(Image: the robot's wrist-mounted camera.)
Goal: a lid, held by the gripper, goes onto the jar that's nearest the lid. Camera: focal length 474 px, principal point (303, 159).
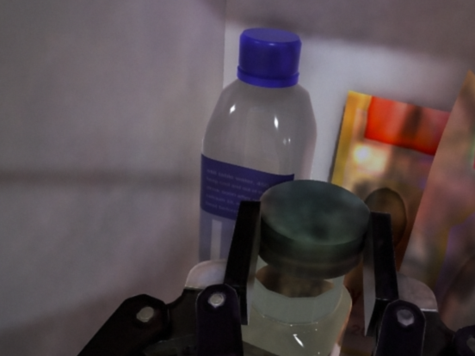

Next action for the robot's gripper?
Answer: Shift the lid 0.38 cm left and 0.33 cm closer to the camera. Then guide it straight on.
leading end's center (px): (309, 241)
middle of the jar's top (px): (296, 265)
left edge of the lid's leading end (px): (252, 232)
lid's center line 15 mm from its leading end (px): (314, 209)
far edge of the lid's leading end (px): (312, 210)
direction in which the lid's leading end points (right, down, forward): [-0.13, 0.88, 0.45]
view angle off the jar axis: 50°
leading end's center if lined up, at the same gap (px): (298, 245)
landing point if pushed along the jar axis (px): (306, 261)
